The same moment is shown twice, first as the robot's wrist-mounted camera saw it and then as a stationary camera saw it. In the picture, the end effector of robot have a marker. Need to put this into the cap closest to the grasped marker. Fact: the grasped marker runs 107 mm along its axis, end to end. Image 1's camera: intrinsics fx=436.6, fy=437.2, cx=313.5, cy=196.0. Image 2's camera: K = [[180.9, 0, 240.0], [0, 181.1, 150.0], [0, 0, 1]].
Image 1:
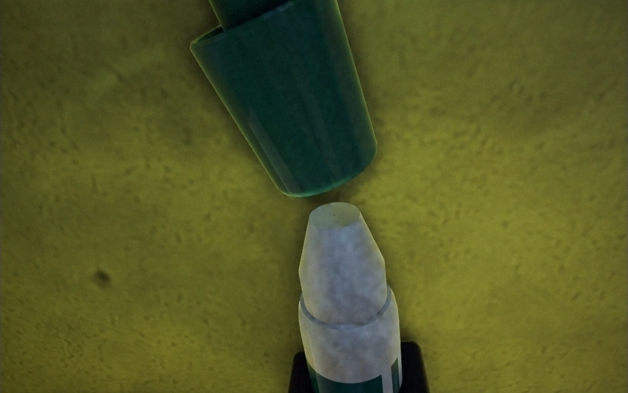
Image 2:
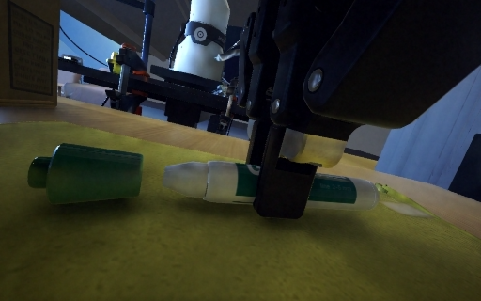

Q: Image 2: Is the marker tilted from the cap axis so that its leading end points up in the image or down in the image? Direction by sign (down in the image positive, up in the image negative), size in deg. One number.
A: -4

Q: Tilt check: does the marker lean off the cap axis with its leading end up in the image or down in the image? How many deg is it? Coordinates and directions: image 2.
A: Up, 4°

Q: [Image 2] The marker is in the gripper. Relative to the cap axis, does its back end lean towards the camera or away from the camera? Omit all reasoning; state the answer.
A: Towards

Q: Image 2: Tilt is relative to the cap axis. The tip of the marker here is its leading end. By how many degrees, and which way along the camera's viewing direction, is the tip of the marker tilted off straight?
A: 14° away from the camera

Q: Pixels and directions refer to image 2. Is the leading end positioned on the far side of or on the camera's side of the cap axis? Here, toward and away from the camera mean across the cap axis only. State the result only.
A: Camera's side

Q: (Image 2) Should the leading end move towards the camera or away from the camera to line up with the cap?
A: Away
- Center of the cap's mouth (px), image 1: (326, 165)
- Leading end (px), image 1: (334, 215)
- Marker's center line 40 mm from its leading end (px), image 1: (357, 385)
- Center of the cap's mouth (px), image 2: (140, 175)
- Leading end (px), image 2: (164, 176)
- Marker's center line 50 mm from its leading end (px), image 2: (276, 186)
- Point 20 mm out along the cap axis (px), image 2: (191, 176)
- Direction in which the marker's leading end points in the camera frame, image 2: [-0.94, -0.14, -0.30]
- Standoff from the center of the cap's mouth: 8.2 mm
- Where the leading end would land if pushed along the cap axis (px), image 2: (140, 175)
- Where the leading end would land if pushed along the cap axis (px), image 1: (314, 171)

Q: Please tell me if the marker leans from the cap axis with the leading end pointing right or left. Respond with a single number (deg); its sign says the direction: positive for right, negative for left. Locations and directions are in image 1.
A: 15

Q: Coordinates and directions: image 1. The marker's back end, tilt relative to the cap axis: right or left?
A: Left
